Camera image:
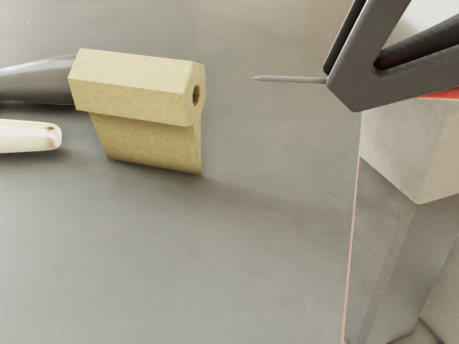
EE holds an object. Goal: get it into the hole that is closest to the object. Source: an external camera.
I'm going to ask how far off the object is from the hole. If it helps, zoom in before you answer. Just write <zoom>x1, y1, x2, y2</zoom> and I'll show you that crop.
<zoom>120, 0, 340, 220</zoom>
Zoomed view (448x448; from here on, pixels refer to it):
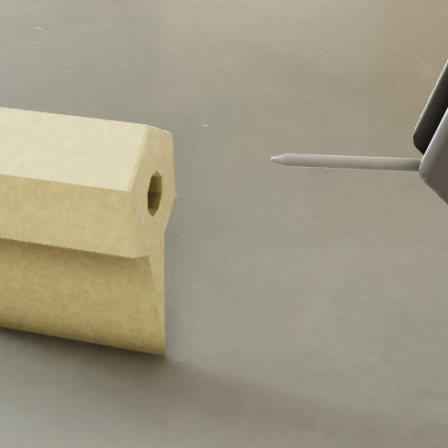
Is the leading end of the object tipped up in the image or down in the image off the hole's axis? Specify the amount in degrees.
5 deg down
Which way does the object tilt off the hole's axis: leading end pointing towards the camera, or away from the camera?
Away
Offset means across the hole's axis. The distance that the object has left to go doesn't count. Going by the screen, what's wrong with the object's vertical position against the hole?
It's high
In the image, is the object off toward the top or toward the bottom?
Top
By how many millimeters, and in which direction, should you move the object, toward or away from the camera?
1.5 mm toward the camera
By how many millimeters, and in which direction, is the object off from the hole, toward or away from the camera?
1.5 mm away from the camera
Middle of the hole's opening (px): (154, 193)
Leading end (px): (271, 159)
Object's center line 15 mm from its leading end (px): (356, 162)
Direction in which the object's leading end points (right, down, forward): [-0.96, -0.10, 0.28]
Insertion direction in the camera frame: [-0.96, -0.17, 0.20]
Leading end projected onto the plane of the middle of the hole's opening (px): (162, 146)
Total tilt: 6 deg
